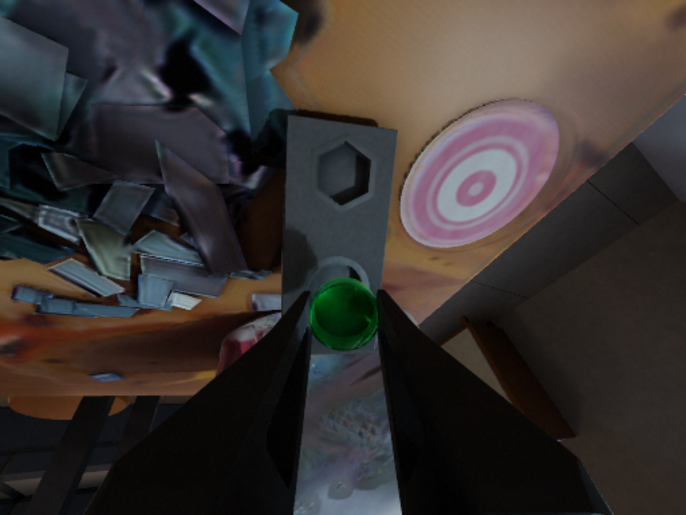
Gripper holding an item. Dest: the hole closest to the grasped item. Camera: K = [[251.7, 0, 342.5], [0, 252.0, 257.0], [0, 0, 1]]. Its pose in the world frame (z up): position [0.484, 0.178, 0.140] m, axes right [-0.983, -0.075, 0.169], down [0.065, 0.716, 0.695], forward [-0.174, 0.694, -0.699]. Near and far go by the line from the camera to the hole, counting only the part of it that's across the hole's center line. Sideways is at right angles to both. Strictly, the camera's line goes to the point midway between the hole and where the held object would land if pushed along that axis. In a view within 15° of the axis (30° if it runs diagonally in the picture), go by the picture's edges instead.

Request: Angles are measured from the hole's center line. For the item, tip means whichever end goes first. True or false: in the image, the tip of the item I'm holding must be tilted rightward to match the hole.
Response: False
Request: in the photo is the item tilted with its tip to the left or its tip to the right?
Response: right
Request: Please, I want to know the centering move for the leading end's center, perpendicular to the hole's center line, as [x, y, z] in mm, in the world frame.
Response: [0.4, -0.2, -0.1]
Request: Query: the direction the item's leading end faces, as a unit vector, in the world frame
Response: [-0.18, 0.57, -0.80]
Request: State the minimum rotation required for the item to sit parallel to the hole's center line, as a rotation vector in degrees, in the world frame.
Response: [-3, -9, -6]
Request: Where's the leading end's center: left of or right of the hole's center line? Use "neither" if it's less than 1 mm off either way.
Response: neither
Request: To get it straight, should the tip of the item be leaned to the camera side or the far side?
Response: Lean it 6.8° to the camera side.
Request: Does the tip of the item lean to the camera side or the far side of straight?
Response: It leans to the far side, by 6.8°.
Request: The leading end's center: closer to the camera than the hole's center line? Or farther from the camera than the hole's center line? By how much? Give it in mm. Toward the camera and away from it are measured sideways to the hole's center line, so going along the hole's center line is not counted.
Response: farther, 0.3 mm
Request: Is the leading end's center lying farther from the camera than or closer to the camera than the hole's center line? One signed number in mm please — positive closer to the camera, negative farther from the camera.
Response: -0.3
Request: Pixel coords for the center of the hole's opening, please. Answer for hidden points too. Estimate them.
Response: (335,290)
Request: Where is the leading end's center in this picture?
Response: (344,308)
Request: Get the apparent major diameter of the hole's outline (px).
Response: 57 px
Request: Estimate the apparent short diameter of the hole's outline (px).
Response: 53 px
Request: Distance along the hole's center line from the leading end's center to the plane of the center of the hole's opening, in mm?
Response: 23.1 mm
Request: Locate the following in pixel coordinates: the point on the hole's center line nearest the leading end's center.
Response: (343,308)
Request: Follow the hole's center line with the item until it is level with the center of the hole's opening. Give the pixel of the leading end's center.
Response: (336,291)
